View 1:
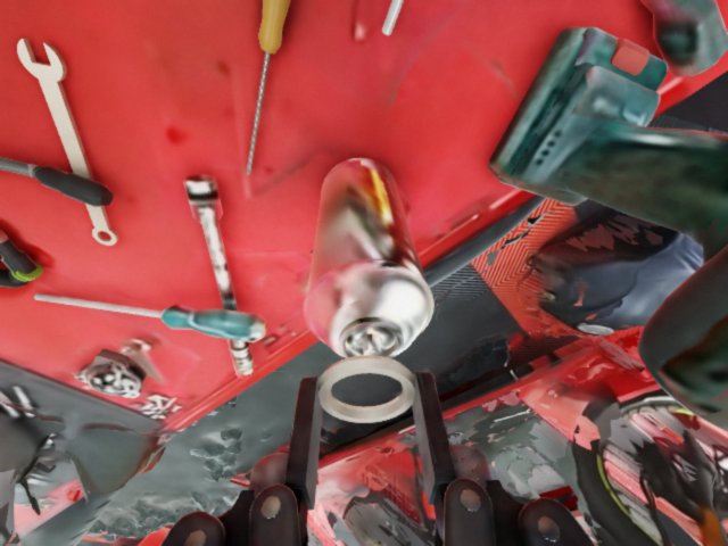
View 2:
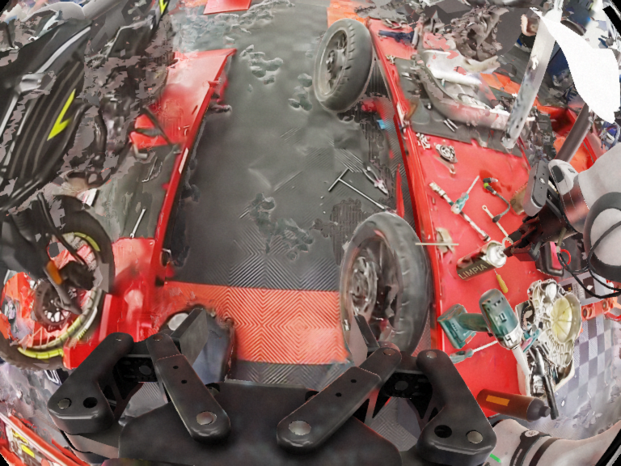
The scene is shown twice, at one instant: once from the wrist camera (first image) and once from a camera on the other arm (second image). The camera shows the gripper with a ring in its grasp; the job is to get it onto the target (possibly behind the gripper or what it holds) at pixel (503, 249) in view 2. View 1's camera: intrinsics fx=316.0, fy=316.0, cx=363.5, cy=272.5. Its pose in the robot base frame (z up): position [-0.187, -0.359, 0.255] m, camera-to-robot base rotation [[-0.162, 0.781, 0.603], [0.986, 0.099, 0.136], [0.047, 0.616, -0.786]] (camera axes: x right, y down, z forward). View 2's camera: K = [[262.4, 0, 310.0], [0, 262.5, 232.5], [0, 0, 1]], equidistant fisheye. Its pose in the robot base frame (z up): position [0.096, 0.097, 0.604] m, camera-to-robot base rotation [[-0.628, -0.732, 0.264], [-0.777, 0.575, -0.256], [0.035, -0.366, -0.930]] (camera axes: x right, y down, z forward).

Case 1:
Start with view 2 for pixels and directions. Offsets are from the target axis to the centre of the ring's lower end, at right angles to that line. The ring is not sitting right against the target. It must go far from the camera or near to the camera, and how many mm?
Near to the camera, by 2.5 mm.
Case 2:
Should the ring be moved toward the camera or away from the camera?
toward the camera
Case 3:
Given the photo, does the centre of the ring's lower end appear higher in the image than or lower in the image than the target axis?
higher
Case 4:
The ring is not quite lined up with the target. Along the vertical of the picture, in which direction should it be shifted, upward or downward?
Downward
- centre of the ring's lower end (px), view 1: (366, 385)
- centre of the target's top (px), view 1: (372, 354)
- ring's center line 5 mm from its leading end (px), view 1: (367, 396)
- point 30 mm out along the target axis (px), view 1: (378, 421)
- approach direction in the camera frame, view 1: [-0.05, -0.62, 0.79]
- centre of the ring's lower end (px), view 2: (507, 246)
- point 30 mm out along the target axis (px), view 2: (512, 245)
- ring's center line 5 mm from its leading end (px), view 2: (509, 245)
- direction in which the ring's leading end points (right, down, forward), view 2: [-0.07, 0.36, 0.93]
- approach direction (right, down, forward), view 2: [-0.04, 0.37, 0.93]
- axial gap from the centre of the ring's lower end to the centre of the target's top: 14.6 mm
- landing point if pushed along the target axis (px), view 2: (503, 248)
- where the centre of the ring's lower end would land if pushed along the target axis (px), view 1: (364, 355)
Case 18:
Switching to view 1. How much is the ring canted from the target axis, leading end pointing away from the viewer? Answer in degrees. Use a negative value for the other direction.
1
